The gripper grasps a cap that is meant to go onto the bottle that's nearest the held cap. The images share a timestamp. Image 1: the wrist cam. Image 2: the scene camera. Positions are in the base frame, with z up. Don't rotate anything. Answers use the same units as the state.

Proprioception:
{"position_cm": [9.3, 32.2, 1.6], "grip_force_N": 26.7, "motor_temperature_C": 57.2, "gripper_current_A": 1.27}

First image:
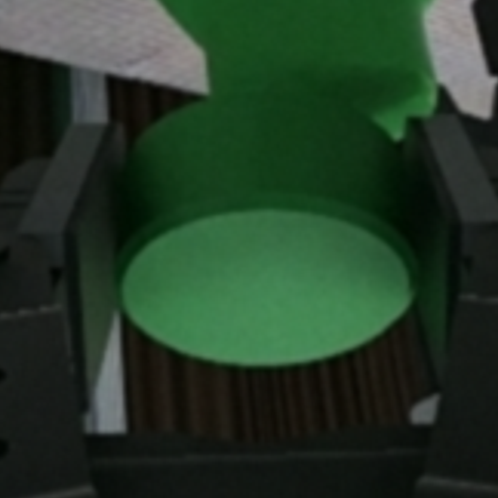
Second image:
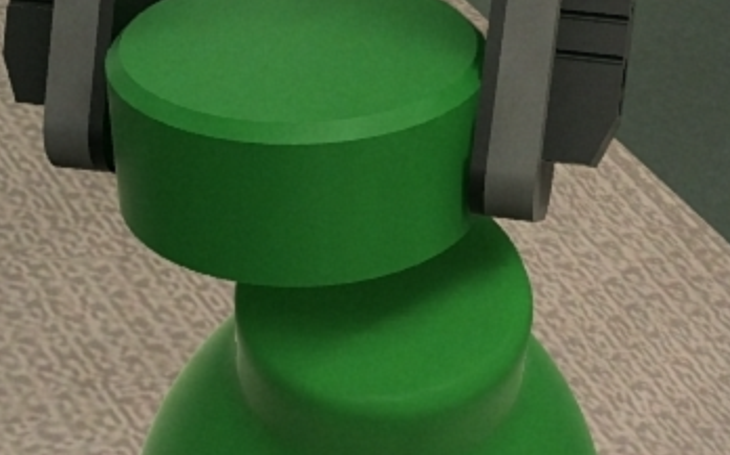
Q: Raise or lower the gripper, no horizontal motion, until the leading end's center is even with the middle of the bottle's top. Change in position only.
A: [0.0, 0.0, -1.0]

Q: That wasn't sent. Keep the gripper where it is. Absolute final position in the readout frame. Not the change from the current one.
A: [9.3, 32.2, 1.6]

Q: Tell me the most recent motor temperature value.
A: 57.2 C
